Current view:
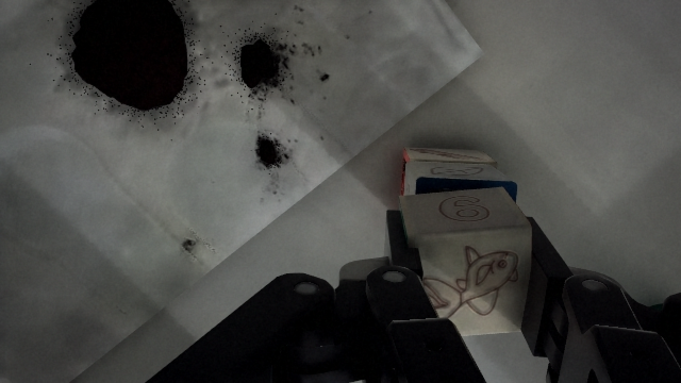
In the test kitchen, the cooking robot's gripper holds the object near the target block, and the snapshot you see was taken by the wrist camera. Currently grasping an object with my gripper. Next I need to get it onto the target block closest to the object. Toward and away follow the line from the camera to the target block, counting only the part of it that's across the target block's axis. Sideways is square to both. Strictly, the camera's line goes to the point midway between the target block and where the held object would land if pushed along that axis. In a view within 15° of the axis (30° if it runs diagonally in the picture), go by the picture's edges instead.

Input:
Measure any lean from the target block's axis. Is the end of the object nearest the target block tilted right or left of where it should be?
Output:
right

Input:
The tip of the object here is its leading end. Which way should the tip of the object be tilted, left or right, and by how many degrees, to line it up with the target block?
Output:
Left, 3 degrees

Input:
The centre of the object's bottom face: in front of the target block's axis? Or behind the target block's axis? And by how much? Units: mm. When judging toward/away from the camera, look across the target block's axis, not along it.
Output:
Behind, 0.3 mm

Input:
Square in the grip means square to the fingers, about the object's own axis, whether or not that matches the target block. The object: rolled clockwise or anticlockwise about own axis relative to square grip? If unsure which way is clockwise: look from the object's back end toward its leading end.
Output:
Anticlockwise

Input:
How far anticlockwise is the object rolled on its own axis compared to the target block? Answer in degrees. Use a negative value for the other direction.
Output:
8

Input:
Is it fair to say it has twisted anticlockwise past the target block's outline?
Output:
Yes

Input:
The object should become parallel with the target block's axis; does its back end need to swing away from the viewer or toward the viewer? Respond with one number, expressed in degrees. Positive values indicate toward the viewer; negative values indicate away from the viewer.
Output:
6

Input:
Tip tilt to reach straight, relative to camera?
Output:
6° away from the camera.
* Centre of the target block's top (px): (463, 227)
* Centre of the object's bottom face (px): (451, 237)
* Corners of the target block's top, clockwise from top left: (416, 176), (519, 181), (508, 276), (409, 271)
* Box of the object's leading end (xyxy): [397, 185, 503, 286]
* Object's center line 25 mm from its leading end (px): (467, 276)
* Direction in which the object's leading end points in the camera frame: [0.01, -0.33, 0.94]
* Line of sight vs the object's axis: 25 degrees
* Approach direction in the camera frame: [0.02, -0.22, 0.98]
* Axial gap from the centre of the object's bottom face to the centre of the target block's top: 1.8 mm
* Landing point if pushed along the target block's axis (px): (450, 235)
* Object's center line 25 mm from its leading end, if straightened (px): (467, 266)
